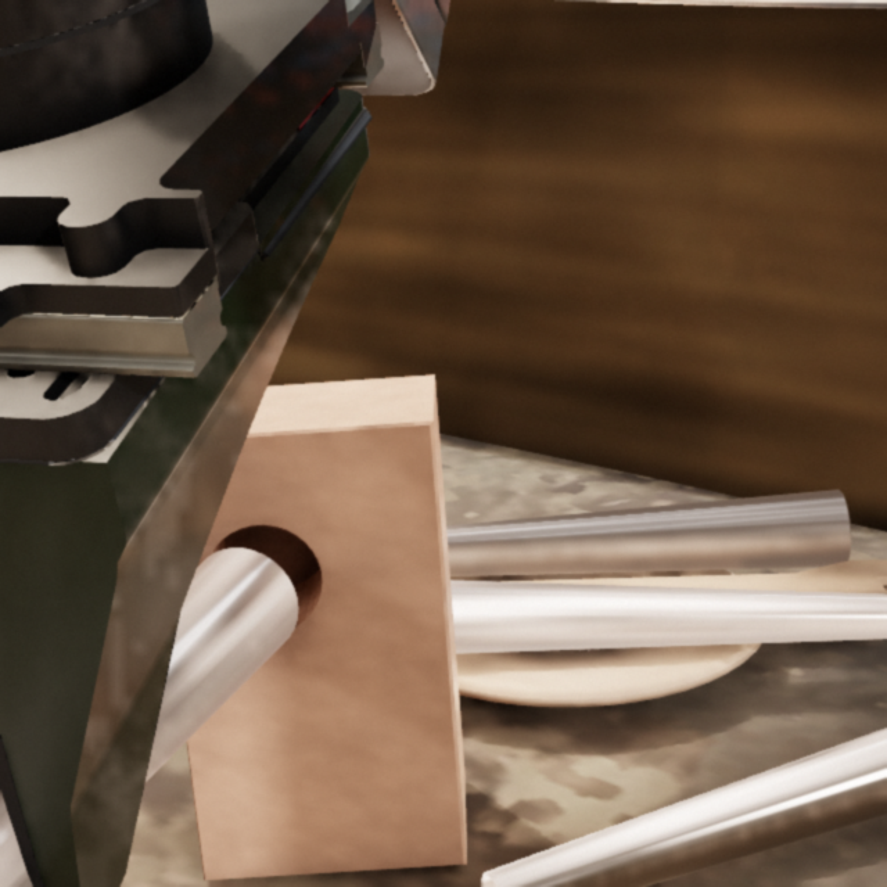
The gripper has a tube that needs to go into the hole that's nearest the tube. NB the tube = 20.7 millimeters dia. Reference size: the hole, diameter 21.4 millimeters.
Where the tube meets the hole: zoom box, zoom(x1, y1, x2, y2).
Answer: zoom(160, 460, 400, 700)
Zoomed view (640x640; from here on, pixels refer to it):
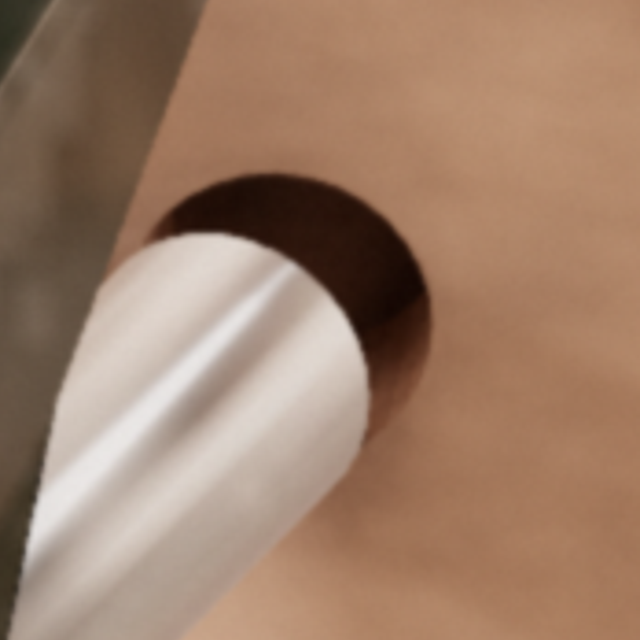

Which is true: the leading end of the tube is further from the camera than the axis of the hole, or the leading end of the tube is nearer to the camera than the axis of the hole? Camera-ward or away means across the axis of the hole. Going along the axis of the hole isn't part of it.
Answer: Further

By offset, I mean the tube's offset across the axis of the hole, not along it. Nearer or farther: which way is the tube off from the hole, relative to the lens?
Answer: Farther

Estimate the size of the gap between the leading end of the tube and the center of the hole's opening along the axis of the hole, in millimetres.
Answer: 5.2

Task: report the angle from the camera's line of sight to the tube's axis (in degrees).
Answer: 33

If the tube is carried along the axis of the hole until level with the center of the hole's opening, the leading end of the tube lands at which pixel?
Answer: [237, 346]

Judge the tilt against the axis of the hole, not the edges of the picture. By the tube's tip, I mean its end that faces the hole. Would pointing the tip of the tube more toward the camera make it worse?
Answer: Yes

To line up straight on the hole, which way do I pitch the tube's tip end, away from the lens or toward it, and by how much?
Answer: Away from the lens, 7°

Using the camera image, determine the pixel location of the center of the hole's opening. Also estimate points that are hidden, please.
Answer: [276, 321]

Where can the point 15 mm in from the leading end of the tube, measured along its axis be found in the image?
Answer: [138, 465]

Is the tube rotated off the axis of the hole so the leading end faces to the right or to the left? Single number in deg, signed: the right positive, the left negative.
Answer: +14

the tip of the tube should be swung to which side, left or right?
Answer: left

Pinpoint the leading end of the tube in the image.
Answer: [228, 374]
